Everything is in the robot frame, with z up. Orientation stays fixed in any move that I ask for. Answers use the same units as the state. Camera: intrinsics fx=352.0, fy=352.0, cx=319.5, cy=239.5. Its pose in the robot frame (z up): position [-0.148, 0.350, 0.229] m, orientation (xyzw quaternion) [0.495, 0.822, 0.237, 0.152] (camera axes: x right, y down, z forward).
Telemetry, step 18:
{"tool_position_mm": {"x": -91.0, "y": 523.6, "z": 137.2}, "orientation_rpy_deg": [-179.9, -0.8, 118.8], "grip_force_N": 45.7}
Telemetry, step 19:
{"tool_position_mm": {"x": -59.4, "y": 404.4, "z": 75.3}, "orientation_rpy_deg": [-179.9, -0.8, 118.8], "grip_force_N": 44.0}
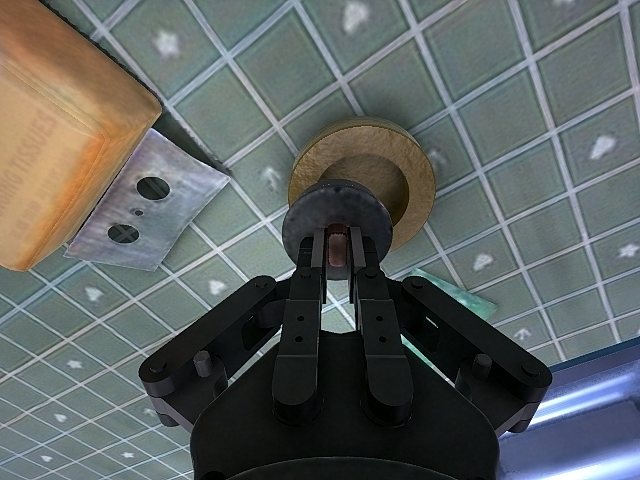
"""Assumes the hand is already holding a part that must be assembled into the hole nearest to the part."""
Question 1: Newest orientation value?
[-179.9, -0.8, 118.8]

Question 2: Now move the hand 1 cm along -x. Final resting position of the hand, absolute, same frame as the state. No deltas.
{"x": -69.4, "y": 404.4, "z": 75.3}
